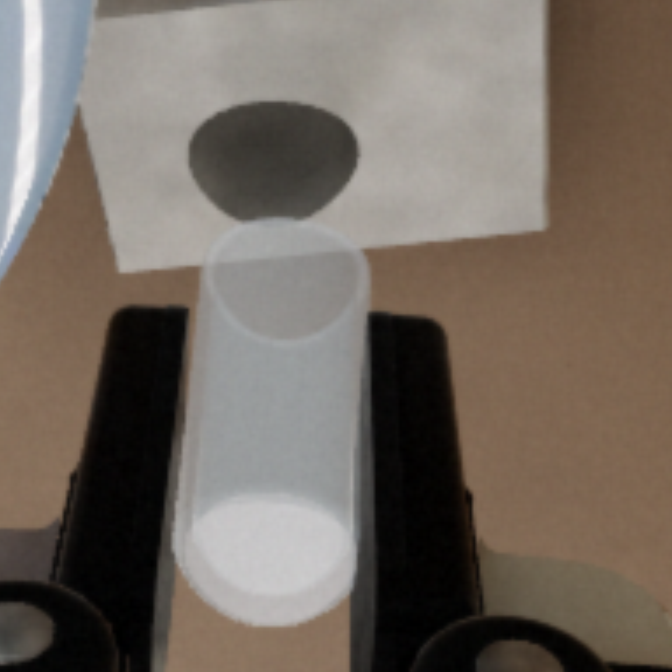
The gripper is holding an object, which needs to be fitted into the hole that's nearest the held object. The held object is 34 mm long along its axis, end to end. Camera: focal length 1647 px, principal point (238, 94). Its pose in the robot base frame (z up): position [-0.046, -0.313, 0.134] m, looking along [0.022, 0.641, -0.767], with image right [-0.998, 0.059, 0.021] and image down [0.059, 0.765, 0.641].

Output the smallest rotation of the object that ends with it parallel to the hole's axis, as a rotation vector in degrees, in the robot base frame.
[-8, -4, 0]

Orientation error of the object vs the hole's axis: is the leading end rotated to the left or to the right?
Right

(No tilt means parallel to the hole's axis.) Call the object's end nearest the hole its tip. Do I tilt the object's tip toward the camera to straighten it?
Yes.

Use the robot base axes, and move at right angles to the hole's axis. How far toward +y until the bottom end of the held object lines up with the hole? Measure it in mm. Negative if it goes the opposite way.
0

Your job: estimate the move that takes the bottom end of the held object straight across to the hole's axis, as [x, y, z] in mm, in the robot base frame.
[0.5, -0.4, 0.0]

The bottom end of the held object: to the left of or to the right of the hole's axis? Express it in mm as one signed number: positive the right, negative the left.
1

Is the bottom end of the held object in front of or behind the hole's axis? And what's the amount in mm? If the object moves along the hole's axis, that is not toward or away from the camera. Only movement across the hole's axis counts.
0 mm

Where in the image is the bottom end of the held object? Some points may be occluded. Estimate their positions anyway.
(285, 281)

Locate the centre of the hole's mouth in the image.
(272, 163)

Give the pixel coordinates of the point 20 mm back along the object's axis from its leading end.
(277, 431)

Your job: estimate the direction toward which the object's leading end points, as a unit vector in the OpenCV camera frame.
[0.06, -0.53, 0.85]

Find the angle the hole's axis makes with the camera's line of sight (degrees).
42

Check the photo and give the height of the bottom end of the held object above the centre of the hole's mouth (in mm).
16

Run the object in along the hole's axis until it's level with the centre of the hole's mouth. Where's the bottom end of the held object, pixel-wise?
(278, 166)
